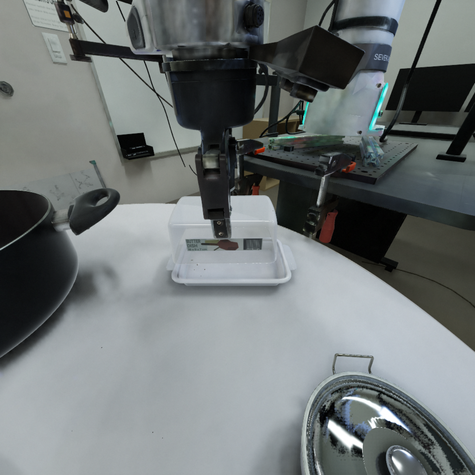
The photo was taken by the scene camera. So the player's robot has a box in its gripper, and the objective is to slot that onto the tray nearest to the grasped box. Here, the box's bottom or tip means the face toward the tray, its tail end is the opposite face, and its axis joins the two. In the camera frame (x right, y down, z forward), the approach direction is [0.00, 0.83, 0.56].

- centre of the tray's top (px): (232, 255)
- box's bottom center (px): (225, 243)
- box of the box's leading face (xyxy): [169, 226, 279, 265]
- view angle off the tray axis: 50°
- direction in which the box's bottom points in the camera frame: [0.01, 0.79, 0.62]
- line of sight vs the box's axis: 50°
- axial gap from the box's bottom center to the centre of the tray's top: 7.5 mm
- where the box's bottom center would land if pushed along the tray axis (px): (225, 247)
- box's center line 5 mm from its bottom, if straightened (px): (225, 241)

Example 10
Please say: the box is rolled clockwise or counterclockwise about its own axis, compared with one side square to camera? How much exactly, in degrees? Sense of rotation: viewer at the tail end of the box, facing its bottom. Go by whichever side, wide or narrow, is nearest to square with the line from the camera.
4° clockwise

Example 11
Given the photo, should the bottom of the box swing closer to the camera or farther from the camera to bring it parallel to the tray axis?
closer

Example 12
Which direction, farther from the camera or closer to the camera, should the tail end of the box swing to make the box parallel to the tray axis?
farther

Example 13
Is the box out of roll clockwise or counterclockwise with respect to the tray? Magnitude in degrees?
0°

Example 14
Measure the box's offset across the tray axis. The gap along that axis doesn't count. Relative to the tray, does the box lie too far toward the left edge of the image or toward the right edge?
It lies too far toward the left edge.

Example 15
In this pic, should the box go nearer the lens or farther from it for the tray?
Nearer

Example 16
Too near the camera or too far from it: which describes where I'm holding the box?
Too far from it.
